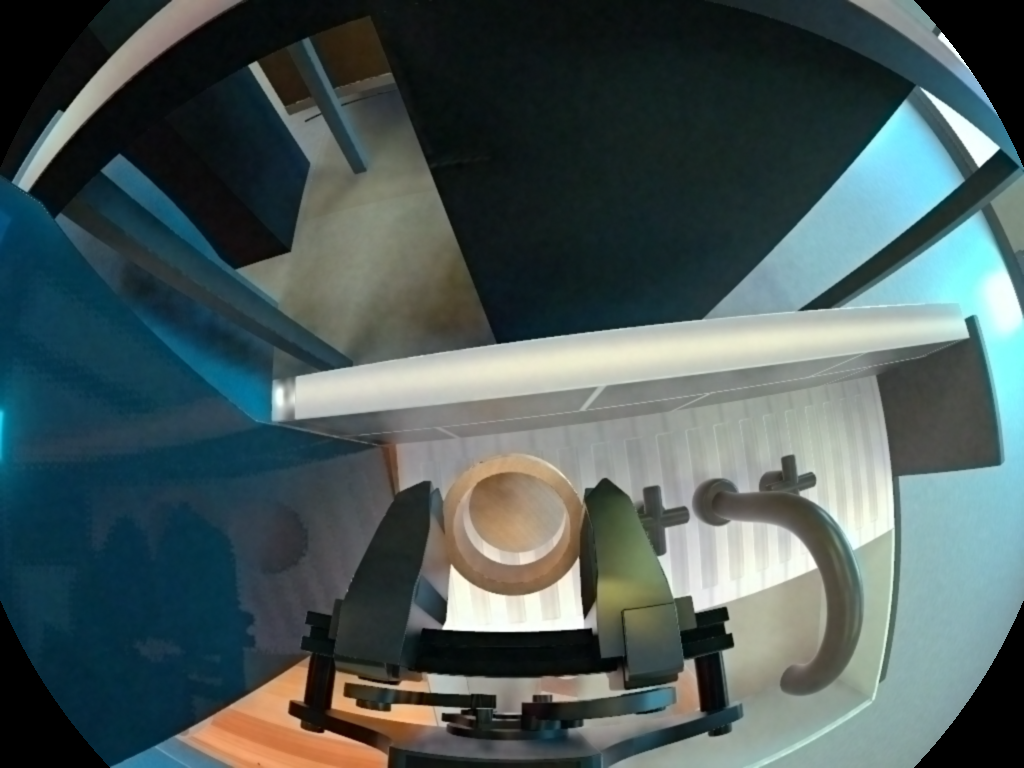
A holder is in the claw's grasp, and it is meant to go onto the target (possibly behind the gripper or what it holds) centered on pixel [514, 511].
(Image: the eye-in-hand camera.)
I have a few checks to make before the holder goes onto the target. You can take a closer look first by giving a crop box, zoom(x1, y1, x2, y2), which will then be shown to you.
zoom(350, 410, 570, 630)
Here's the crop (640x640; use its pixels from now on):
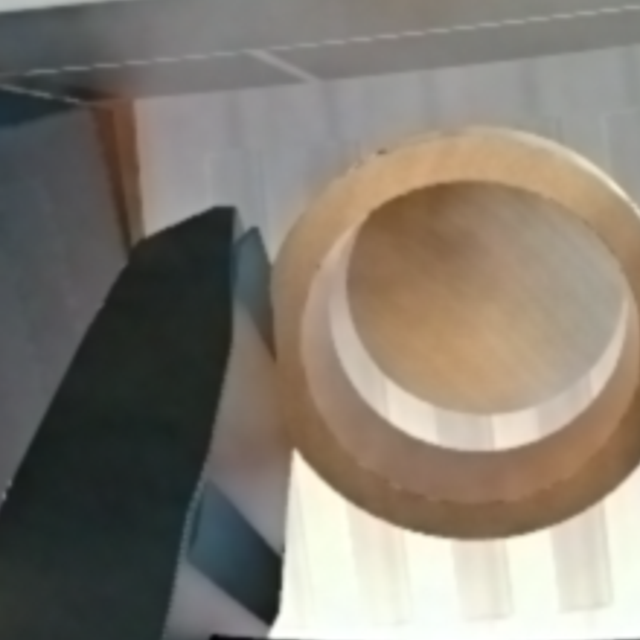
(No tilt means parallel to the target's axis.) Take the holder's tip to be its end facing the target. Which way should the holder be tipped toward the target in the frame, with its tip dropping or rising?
dropping
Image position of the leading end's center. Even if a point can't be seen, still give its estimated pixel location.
(477, 312)
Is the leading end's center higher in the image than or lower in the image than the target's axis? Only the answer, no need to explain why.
higher
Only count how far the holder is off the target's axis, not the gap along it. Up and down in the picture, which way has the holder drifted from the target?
Up
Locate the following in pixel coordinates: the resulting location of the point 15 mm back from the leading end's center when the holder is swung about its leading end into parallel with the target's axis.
(471, 331)
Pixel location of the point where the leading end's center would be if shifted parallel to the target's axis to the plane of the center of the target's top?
(486, 285)
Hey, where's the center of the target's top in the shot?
(478, 296)
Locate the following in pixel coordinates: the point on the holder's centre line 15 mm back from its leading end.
(470, 346)
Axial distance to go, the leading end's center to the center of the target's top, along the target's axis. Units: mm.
Unclear when looking along the axis: probably 21 to 37 mm. A side view would help.
